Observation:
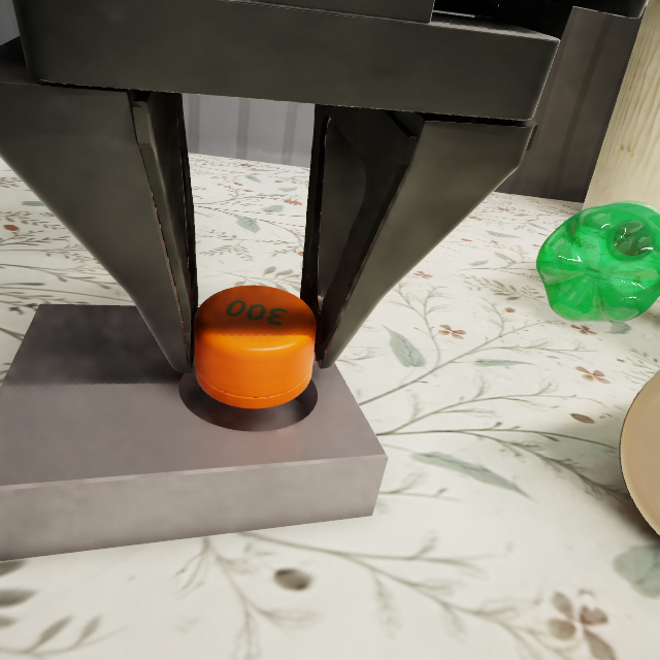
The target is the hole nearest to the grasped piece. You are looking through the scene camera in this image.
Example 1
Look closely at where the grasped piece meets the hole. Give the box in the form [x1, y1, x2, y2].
[90, 240, 340, 490]
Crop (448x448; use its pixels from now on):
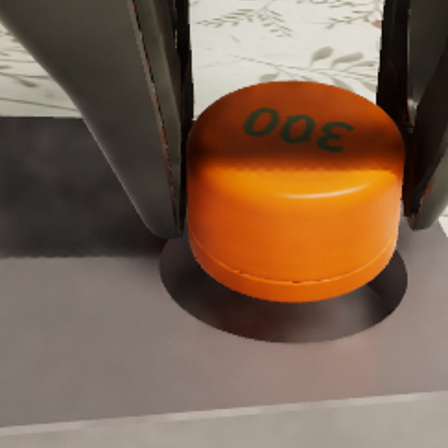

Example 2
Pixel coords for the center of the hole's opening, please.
[286, 264]

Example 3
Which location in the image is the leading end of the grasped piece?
[294, 229]

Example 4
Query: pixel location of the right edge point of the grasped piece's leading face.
[396, 235]

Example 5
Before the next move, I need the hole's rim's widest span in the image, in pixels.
249 px

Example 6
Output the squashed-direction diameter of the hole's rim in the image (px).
140 px

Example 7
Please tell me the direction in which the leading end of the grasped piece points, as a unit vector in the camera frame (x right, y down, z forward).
[-0.12, 0.80, 0.59]

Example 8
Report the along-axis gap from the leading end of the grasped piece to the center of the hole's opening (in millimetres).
5.0 mm

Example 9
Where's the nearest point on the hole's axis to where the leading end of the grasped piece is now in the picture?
[289, 236]

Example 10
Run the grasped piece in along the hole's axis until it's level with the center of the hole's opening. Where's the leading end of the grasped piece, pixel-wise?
[291, 257]

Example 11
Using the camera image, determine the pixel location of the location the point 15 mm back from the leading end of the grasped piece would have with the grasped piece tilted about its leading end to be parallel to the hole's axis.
[304, 138]

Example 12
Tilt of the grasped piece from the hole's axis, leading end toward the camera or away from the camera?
Away

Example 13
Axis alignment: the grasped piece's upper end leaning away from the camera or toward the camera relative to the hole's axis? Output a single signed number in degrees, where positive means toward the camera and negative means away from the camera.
9

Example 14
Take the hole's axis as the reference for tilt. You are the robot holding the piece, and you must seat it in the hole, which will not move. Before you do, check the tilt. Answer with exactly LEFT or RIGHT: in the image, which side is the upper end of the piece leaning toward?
LEFT

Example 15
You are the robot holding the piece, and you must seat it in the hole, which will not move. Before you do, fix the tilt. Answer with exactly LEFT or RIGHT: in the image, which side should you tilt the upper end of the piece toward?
RIGHT

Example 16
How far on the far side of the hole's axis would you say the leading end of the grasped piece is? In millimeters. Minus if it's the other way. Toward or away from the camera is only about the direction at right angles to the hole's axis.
1.9

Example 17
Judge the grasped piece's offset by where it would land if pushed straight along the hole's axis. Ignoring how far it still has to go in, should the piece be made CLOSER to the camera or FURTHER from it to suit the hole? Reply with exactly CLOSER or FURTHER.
CLOSER
